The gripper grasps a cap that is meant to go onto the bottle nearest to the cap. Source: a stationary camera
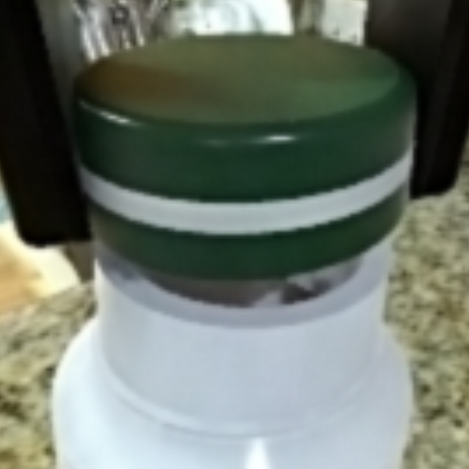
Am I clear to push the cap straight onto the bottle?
Not yet. Swing the cap's rear end 5° to the right, pivoting on its bottom. Shift the cap 1.9 mm further from the camera. Then guide it straight on.
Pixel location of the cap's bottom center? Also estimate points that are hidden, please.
x=250, y=187
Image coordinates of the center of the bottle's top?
x=248, y=233
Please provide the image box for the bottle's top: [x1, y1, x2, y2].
[92, 172, 392, 326]
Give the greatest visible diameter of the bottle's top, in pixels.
300 px
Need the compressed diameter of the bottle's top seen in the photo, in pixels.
154 px
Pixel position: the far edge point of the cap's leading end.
x=254, y=128
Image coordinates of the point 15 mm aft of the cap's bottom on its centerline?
x=246, y=68
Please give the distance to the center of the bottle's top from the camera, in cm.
8.1 cm
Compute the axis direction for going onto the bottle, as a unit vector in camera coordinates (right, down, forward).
[-0.11, 0.91, 0.40]
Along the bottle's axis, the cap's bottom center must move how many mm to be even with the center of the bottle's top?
7.6 mm
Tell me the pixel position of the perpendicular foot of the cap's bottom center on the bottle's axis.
x=251, y=180
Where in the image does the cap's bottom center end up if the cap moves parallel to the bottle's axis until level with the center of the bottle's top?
x=247, y=240
